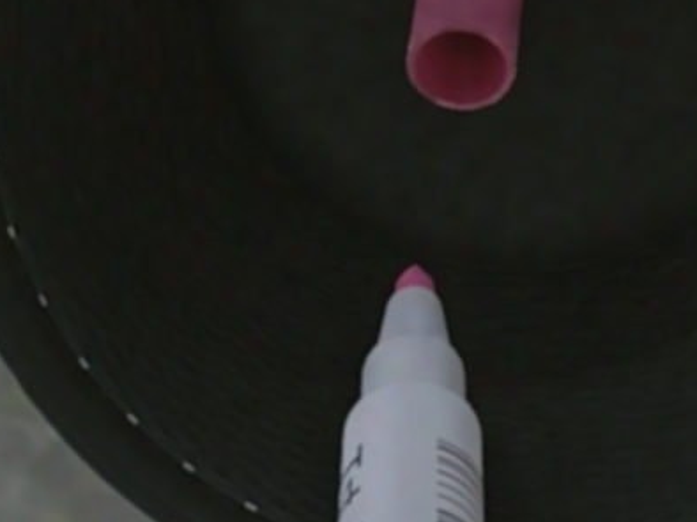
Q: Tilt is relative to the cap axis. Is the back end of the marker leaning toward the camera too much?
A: Yes

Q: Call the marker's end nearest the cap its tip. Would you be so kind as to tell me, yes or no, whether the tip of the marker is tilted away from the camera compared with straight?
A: Yes

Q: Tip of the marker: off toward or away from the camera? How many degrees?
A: Away, 11°

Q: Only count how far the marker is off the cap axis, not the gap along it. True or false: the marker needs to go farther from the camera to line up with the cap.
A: False

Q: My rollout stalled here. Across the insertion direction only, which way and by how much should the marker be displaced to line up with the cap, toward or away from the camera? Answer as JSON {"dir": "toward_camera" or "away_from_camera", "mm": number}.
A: {"dir": "toward_camera", "mm": 1.7}

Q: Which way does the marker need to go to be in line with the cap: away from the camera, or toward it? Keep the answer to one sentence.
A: It needs to go toward the camera.

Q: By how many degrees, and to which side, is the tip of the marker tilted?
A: 4° to the left

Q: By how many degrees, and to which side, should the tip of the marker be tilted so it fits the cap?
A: 4° to the right

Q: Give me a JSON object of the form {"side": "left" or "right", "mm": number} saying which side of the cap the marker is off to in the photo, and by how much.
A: {"side": "left", "mm": 1.8}

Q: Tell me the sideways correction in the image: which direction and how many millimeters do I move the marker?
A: Right, 1.8 mm

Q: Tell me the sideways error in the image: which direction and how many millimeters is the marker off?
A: Left, 1.8 mm
